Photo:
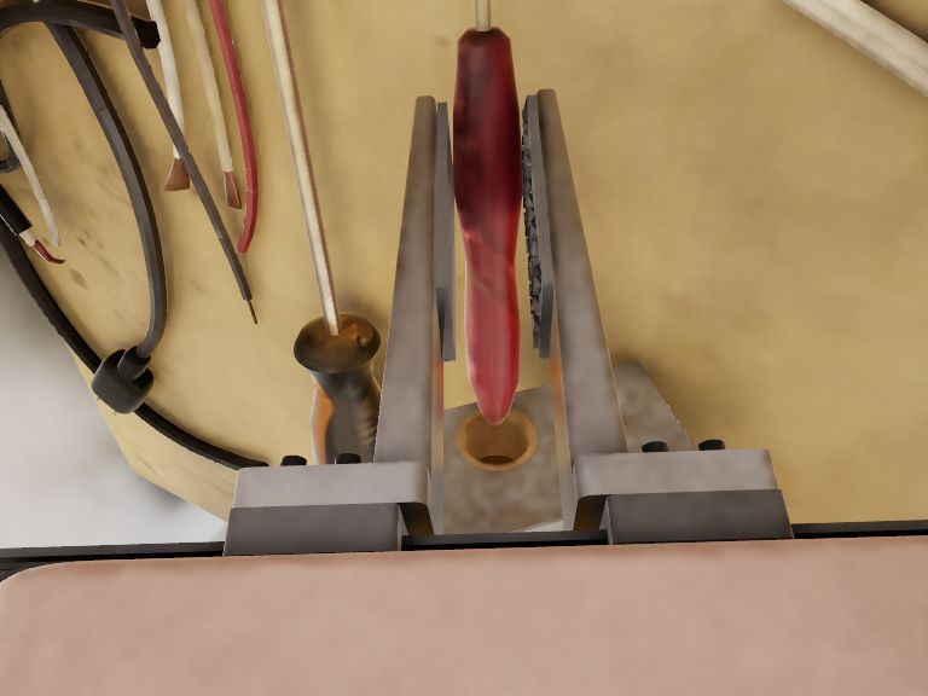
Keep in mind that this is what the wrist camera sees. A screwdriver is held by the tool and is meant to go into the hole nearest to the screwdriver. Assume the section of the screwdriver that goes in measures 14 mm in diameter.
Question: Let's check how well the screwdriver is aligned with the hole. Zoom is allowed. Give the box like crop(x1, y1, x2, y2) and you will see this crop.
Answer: crop(360, 220, 650, 510)
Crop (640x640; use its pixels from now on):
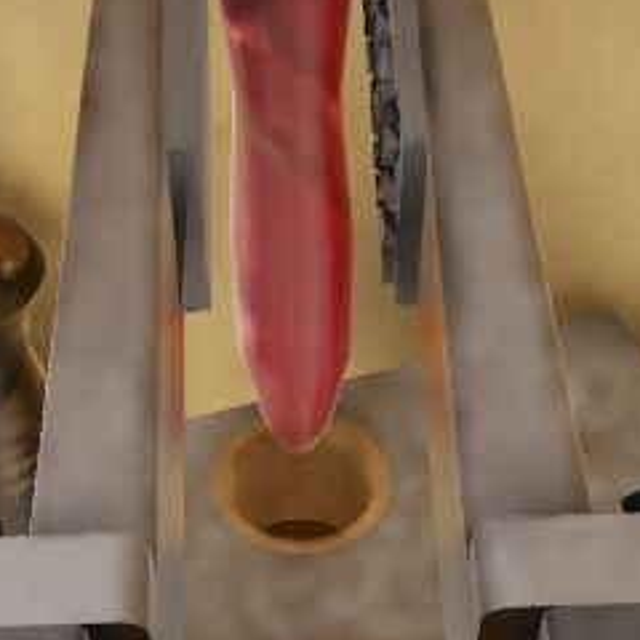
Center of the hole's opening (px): (300, 480)
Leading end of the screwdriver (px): (298, 443)
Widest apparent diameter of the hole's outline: 151 px
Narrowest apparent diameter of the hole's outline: 117 px
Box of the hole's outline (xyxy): [225, 423, 376, 540]
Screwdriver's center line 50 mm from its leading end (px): (287, 124)
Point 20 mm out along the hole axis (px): (300, 374)
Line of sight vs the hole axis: 40°
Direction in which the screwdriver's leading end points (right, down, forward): [0.05, 0.76, 0.65]
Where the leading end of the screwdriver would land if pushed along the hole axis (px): (299, 467)
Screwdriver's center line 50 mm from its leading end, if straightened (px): (296, 142)
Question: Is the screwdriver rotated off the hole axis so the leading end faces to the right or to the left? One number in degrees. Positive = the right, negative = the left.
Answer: 1
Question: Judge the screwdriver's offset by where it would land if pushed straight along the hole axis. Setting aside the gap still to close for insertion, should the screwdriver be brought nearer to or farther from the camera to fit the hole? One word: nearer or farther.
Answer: nearer
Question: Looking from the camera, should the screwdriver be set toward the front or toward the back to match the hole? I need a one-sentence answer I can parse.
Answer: It should be set toward the front.
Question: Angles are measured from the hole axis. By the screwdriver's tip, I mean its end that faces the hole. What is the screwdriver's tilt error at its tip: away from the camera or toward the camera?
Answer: The tip is off by 4° toward the camera.
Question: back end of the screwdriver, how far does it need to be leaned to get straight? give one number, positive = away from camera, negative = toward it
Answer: -4°
